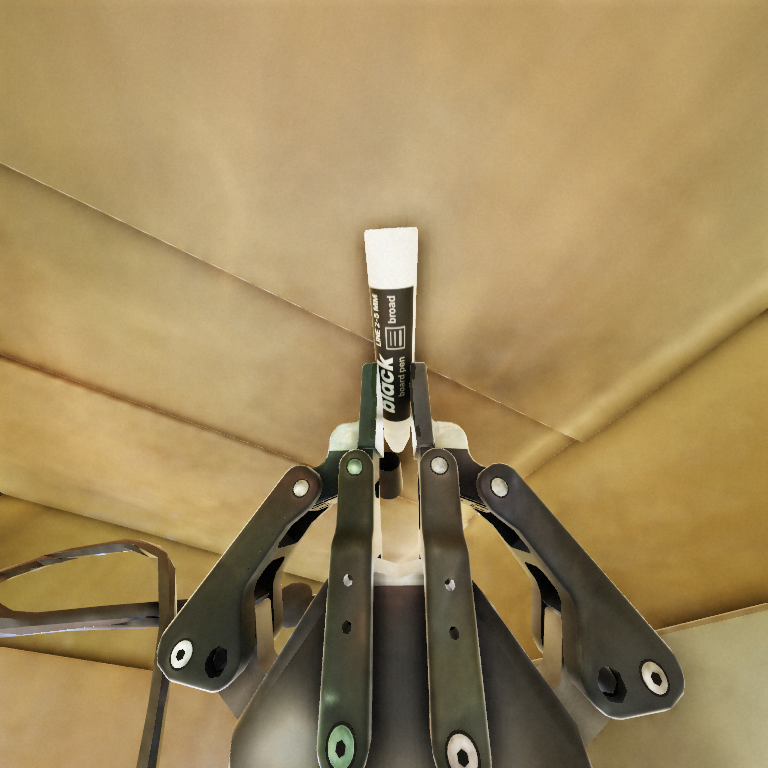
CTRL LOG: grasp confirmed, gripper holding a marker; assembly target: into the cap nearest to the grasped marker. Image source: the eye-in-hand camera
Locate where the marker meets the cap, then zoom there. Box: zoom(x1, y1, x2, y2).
zoom(340, 370, 450, 480)
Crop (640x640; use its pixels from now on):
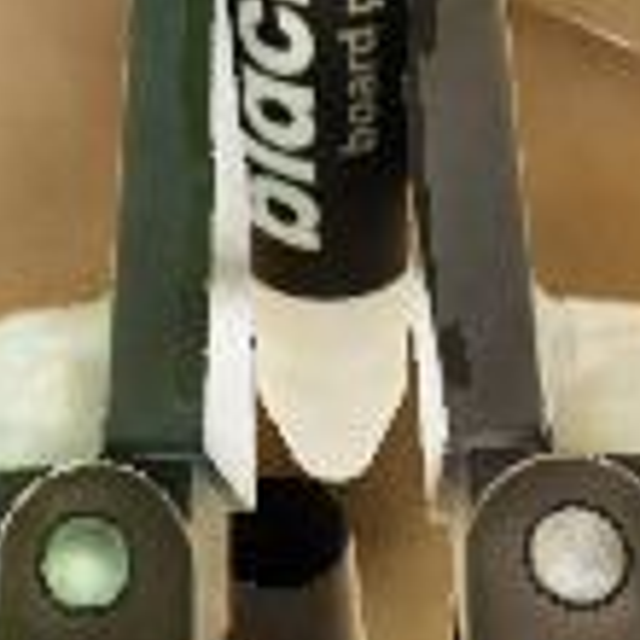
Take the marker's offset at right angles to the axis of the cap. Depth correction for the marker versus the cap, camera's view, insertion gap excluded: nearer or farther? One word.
nearer
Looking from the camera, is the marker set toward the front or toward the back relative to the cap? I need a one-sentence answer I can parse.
It is set toward the back.
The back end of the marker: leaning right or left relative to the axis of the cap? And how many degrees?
1° left
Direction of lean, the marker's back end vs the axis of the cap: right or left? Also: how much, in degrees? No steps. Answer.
1° left
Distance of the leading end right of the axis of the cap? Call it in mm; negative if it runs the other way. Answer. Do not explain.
6
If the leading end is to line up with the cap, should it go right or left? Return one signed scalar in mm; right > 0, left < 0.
-6
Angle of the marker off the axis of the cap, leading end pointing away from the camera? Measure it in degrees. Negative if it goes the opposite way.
4
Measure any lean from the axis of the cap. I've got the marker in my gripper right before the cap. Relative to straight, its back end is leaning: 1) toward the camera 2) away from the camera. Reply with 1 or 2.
1
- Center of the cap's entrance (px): (277, 531)
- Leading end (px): (333, 448)
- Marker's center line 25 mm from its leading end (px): (328, 265)
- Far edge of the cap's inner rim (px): (277, 478)
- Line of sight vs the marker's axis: 41°
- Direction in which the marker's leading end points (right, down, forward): [0.05, 0.83, 0.56]
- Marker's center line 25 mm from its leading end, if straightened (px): (332, 254)
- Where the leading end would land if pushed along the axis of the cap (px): (334, 505)
